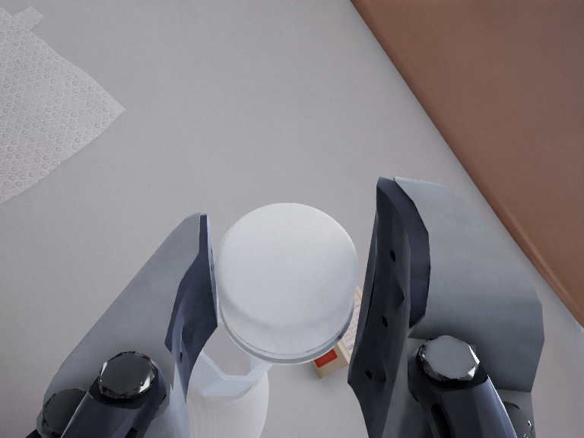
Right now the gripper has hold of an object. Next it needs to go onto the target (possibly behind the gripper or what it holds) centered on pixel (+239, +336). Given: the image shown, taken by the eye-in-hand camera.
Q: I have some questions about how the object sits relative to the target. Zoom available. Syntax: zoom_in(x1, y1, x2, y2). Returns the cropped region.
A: zoom_in(100, 138, 400, 438)
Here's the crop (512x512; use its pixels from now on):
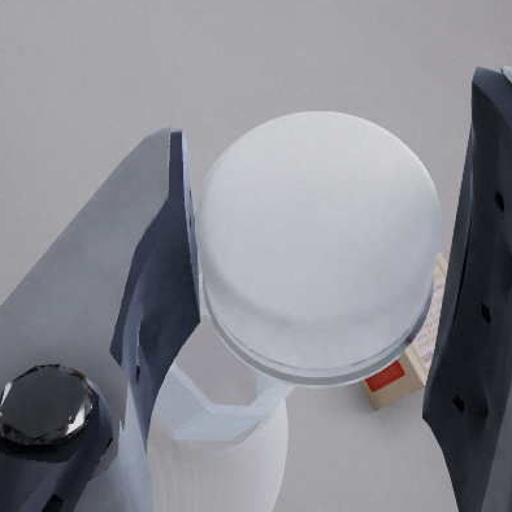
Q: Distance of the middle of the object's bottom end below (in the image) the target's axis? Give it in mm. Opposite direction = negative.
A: 0.1
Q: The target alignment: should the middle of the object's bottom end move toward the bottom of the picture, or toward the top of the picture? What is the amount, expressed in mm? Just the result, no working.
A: up, 0.1 mm
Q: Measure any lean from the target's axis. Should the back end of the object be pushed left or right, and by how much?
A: Right, 26°
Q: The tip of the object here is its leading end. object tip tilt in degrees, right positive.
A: 26
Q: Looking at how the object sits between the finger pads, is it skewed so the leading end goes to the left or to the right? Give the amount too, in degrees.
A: 0°
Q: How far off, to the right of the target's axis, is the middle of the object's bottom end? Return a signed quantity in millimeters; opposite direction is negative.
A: 0.3
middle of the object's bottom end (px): (318, 275)
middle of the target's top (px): (237, 339)
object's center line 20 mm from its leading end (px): (316, 212)
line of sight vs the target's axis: 28°
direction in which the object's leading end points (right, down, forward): [0.00, 0.51, 0.86]
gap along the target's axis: 30.2 mm
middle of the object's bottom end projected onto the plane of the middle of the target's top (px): (239, 340)
